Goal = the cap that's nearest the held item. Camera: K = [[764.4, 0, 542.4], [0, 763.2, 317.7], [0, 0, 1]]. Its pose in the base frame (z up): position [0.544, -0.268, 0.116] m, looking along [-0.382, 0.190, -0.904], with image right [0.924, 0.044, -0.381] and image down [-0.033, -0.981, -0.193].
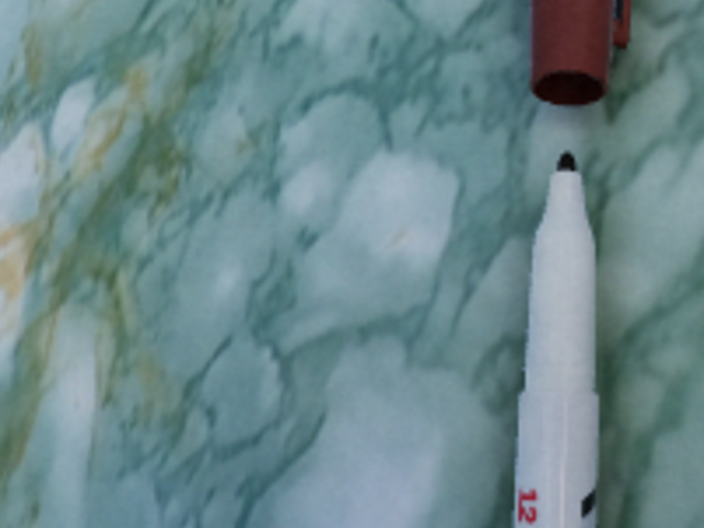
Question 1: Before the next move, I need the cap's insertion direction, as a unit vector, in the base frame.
[0.00, 1.00, 0.01]
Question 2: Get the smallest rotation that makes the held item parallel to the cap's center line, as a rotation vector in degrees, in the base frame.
[0, 0, 0]
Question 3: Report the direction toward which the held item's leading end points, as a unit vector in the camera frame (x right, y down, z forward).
[0.04, -0.98, 0.18]
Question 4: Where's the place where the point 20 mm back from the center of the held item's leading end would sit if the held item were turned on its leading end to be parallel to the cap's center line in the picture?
[562, 296]
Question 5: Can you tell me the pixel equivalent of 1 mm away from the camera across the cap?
3.5
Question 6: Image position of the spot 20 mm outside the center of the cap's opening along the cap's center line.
[563, 232]
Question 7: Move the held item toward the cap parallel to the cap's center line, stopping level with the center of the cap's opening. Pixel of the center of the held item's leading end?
[569, 97]
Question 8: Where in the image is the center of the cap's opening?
[569, 89]
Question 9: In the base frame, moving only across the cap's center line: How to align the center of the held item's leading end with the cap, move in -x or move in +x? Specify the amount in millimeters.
+x, 0.7 mm
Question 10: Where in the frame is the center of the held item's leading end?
[567, 152]
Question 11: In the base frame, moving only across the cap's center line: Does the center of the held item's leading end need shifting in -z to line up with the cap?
no
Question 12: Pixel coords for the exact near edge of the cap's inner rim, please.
[569, 72]
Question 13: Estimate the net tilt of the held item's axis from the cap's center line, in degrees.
0.1 degrees
